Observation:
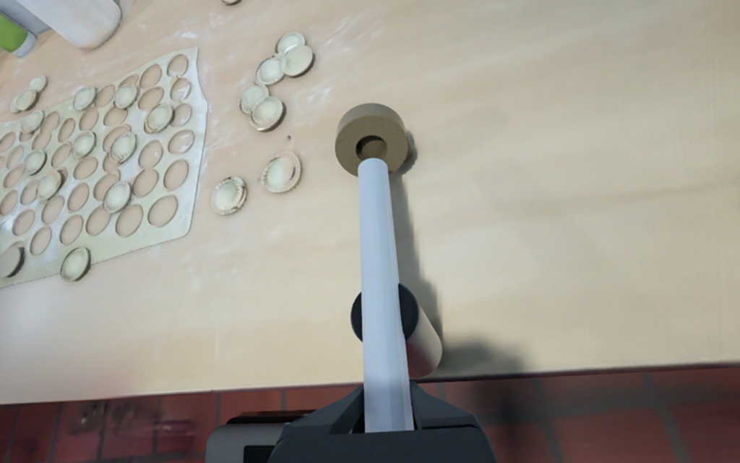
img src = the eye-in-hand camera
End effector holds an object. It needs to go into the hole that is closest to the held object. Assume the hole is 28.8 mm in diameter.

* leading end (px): [372, 168]
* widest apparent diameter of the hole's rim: 32 px
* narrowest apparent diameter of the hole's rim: 28 px
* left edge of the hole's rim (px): [355, 150]
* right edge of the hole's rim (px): [387, 148]
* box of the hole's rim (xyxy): [355, 135, 387, 163]
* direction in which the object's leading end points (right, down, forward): [-0.04, -0.81, 0.58]
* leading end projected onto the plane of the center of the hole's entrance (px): [371, 147]
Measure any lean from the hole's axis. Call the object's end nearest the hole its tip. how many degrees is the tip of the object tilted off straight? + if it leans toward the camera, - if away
+9°
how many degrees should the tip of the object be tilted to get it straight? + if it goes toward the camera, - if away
-9°
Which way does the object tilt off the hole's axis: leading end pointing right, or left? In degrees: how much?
left, 1 deg
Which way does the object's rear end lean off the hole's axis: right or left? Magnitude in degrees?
right, 1 deg
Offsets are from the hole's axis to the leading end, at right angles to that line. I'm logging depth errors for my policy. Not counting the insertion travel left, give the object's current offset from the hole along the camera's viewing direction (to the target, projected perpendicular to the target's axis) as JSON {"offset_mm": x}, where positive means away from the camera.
{"offset_mm": -2.8}
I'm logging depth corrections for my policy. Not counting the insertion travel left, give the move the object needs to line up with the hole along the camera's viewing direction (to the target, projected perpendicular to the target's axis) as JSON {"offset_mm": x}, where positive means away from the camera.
{"offset_mm": 2.8}
